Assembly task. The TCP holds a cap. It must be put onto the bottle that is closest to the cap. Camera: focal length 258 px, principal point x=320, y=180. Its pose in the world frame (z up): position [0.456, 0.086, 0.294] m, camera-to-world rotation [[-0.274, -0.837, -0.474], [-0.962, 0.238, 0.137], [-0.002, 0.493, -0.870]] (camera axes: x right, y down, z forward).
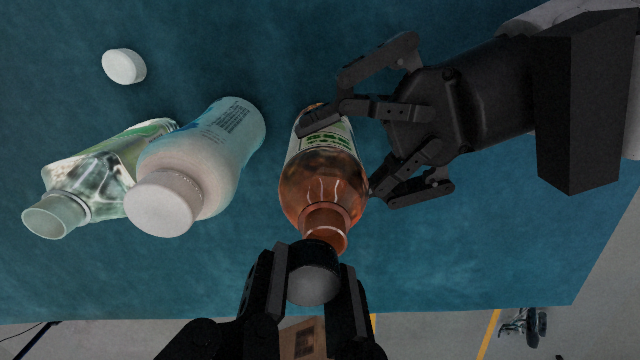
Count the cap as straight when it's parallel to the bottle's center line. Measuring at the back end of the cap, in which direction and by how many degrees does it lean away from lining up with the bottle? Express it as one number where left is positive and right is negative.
-4°
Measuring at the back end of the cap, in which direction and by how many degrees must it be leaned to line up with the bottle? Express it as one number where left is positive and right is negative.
+4°
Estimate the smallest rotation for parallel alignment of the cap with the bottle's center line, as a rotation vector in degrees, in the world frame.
[-4, 1, 0]
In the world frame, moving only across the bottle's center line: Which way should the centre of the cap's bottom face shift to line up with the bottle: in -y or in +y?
-y
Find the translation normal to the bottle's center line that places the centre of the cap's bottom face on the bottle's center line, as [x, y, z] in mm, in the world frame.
[1.1, -8.7, 0.0]
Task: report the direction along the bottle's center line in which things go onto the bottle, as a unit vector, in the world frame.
[0.00, 0.00, -1.00]
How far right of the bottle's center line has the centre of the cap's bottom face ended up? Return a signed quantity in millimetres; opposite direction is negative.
-8.0
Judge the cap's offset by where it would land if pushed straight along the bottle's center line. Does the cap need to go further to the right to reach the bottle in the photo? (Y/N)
Y
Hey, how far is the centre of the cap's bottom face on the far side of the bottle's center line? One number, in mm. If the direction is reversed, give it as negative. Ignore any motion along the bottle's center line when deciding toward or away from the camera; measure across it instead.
+3.5
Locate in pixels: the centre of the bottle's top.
x=324, y=243
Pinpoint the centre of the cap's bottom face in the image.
x=309, y=260
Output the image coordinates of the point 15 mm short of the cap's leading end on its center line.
x=310, y=283
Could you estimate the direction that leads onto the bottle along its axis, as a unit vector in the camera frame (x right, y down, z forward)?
[0.00, -0.49, 0.87]
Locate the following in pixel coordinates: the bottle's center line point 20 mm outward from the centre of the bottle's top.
x=325, y=273
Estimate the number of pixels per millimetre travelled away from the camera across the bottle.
1.4
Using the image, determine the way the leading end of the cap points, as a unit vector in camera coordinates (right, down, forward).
[-0.06, -0.48, 0.87]
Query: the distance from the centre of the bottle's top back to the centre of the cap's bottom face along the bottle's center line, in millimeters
8.5 mm
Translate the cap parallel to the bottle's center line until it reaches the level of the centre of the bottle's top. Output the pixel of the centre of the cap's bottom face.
x=310, y=248
